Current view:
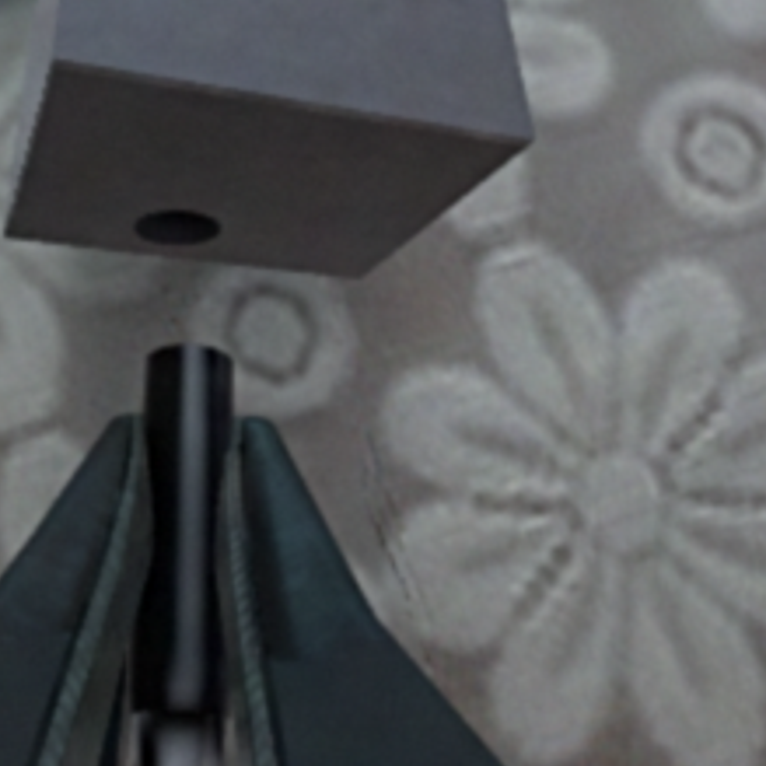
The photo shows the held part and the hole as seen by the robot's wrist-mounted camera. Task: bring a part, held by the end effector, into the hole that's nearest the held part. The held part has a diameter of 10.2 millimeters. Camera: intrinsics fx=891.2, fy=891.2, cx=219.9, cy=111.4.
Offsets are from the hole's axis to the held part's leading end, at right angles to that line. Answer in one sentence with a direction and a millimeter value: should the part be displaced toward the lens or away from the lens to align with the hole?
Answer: It should be displaced 5.6 mm away from the lens.
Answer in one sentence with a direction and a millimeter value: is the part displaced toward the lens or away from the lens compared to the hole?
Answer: It is displaced 5.6 mm toward the lens.
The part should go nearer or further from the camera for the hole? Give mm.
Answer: Further, 5.6 mm.
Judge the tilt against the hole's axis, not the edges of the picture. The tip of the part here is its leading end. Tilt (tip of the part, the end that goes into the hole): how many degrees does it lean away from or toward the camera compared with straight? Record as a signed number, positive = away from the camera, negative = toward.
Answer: 9°
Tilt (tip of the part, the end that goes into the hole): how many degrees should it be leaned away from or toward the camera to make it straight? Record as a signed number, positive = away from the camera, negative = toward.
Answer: -9°
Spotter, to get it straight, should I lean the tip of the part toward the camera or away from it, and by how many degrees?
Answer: Toward the camera, 9°
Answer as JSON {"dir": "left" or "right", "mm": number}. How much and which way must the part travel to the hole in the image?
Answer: {"dir": "left", "mm": 1.6}
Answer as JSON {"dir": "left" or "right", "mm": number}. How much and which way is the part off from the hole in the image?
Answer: {"dir": "right", "mm": 1.6}
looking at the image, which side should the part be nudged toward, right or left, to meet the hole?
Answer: left
